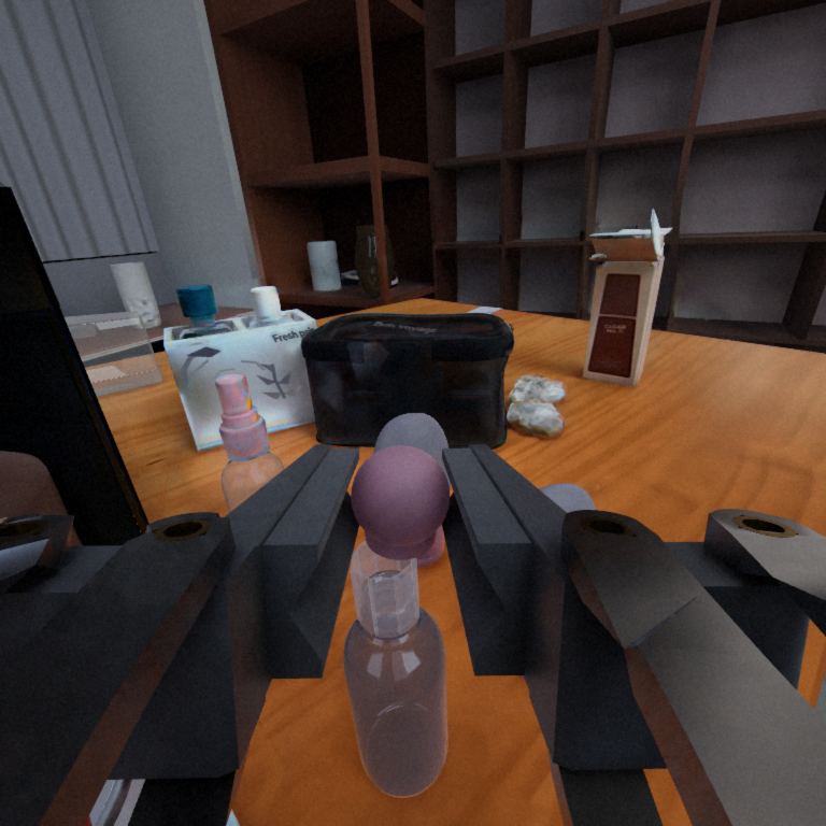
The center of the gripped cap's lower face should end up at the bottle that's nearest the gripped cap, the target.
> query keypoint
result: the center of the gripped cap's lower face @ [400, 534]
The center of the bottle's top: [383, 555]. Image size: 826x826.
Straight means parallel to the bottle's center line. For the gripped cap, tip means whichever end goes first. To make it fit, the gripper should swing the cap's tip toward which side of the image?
Right
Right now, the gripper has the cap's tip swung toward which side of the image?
Left
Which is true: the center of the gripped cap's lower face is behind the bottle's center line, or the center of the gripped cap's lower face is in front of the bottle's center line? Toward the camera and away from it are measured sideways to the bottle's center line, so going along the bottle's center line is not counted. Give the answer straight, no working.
Behind
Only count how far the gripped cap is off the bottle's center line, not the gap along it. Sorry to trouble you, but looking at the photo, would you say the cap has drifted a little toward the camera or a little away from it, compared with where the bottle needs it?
away
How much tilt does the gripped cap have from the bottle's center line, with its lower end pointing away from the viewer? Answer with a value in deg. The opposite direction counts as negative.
0
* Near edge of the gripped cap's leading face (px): [404, 560]
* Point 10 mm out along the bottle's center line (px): [380, 526]
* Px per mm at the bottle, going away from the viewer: 2.7
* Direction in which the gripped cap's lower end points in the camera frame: [-0.01, 0.91, 0.41]
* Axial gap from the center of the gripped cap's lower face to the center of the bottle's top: 4.5 mm
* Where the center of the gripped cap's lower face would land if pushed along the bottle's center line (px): [401, 547]
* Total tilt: 4 degrees
